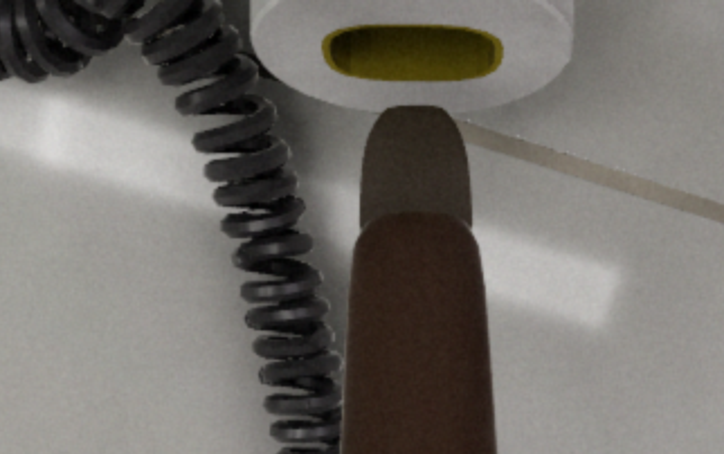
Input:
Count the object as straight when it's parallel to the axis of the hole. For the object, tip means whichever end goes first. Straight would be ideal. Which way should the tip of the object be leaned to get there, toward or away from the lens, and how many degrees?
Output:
Toward the lens, 27°
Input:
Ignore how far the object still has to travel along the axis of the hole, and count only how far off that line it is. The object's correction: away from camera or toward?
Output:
Toward the camera.
